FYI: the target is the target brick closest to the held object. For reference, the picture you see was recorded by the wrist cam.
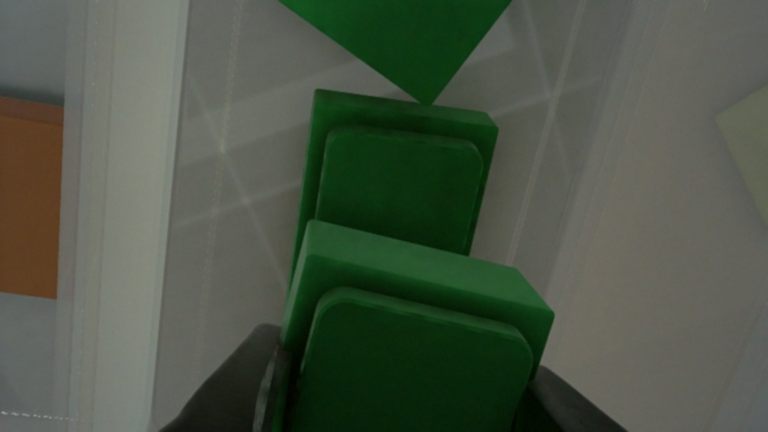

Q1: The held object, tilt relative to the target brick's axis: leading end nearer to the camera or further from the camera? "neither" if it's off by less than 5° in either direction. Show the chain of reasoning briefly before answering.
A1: If it were straight, the held object would be seen about 34° from end-on
It's seen about 23° from end-on
Its rear end leans 34 - 23 = 11° nearer to the camera, so its leading end points further from the camera
So: further
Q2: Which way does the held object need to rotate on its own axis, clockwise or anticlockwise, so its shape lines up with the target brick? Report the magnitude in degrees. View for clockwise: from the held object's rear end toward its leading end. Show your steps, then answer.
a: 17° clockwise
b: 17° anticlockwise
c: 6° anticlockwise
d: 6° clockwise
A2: Across its leading end, its midline runs from (282, 320) to (488, 366)
Matched to the target brick, that would run from (280, 331) to (491, 355)
So it's rolled about 6° clockwise
So: c
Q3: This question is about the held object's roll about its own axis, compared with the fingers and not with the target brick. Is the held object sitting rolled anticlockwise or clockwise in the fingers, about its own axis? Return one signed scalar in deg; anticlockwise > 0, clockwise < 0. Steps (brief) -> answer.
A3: Across its leading end, its midline runs from (282, 320) to (488, 366)
Square in the fingers, that would run from (280, 331) to (491, 355)
So it's rolled about 6° clockwise
So: -6
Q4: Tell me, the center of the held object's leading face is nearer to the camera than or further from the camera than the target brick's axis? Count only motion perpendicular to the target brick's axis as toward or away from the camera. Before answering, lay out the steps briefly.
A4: Leading end at (387, 344), target brick at (380, 294)
Gap along the axis ≈ 23.5 mm
Pushed straight on, it lands at (374, 269)
Its miss has a component of 25.6 px nearer to the camera
Scale that way ≈ 4.94 px/mm
Offset = 25.6 / 4.94 = 5.2 mm
So: nearer
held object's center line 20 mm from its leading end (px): (401, 405)
